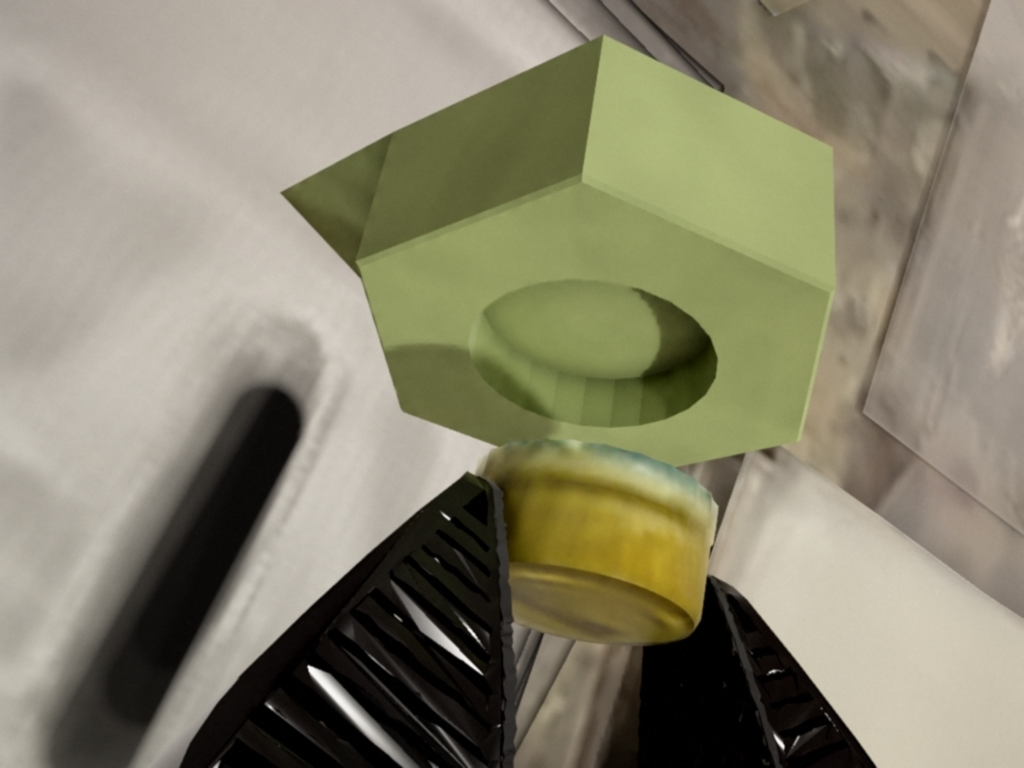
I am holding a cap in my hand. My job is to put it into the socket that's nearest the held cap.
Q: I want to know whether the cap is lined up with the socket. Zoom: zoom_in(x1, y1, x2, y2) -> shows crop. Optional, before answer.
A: zoom_in(320, 110, 890, 680)
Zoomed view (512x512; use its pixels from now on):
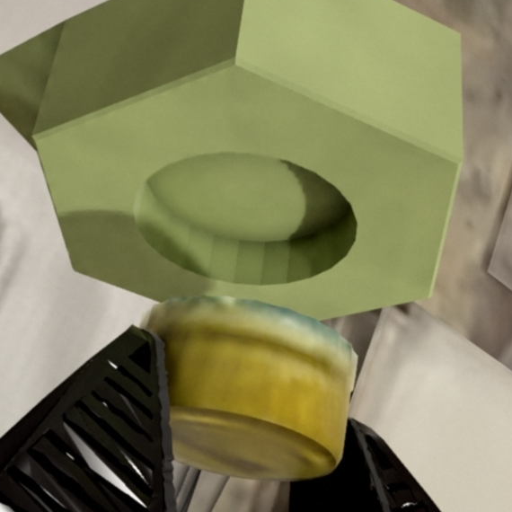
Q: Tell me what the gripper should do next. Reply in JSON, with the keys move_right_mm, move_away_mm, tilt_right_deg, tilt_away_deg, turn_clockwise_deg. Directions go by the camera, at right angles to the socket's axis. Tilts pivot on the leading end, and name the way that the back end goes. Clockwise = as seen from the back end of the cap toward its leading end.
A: {"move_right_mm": -2.4, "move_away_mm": 3.9, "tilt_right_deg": 3, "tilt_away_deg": -7, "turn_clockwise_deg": 0}
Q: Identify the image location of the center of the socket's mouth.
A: (243, 224)
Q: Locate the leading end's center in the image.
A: (246, 345)
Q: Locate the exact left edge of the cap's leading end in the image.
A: (138, 325)
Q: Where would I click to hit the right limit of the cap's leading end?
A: (356, 366)
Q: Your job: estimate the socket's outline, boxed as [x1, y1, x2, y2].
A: [132, 151, 357, 285]
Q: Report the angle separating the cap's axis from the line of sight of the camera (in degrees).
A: 68°
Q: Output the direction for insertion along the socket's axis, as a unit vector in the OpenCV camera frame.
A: [0.14, -0.82, 0.56]
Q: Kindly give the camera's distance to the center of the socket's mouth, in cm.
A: 14.5 cm
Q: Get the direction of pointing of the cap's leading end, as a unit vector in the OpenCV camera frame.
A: [0.20, -0.87, 0.45]
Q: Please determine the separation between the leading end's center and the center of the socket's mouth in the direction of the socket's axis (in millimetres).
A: 21.6 mm
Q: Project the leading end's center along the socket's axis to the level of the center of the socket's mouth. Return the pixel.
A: (262, 210)
